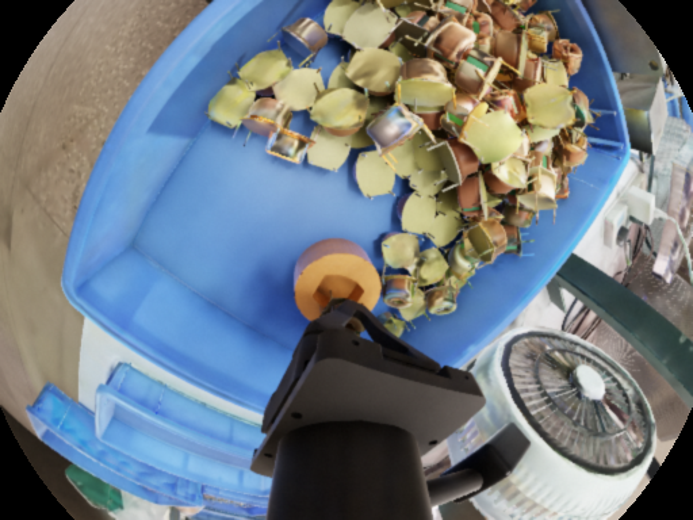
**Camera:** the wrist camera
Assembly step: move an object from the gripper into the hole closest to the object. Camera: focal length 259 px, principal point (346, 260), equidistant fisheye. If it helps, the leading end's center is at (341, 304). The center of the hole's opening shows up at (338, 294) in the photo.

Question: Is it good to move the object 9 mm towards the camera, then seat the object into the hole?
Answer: Yes. It's already straight, so go ahead.
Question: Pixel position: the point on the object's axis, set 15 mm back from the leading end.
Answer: (344, 317)
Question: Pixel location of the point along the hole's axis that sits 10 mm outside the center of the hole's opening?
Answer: (340, 301)
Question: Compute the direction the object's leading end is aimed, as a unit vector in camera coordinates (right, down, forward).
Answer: [-0.16, -0.43, 0.89]
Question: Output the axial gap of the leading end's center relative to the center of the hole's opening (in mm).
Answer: 2
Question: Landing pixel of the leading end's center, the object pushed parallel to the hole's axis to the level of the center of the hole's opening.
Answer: (341, 303)
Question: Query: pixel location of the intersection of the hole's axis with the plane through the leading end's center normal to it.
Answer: (339, 295)
